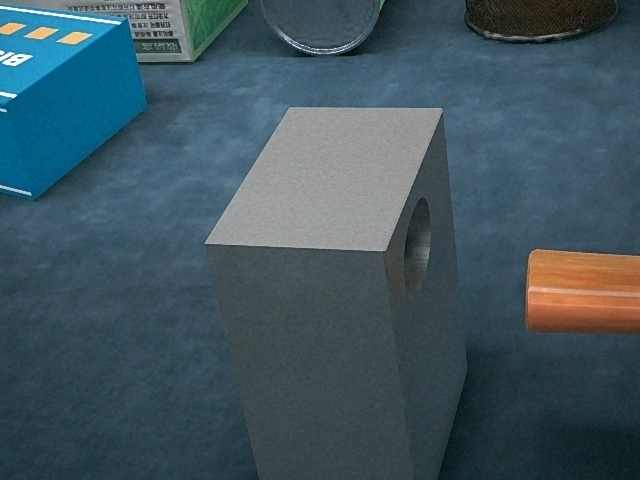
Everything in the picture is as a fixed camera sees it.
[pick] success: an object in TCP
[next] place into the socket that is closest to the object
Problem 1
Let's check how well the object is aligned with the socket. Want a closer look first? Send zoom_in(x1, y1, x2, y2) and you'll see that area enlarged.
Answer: zoom_in(340, 160, 640, 460)
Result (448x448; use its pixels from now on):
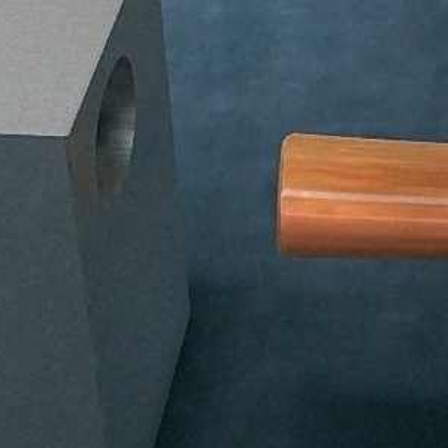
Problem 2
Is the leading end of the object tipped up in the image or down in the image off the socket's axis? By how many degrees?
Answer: down, 1 deg
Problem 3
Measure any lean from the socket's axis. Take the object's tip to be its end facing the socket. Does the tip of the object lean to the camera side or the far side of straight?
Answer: It leans to the camera side, by 5°.
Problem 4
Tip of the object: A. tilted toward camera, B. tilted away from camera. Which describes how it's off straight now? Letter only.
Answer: A
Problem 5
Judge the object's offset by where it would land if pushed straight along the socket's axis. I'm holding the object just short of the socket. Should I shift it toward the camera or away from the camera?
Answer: I should shift it toward the camera.
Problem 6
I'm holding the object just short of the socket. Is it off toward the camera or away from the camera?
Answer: It's off away from the camera.
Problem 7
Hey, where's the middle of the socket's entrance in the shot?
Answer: (116, 131)
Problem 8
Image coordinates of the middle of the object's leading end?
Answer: (280, 195)
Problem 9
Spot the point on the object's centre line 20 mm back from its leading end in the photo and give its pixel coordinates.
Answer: (387, 199)
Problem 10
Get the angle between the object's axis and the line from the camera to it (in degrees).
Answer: 88 deg
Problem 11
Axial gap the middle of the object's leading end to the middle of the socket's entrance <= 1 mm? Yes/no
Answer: no
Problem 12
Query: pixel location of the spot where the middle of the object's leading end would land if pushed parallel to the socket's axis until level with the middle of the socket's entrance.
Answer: (123, 187)
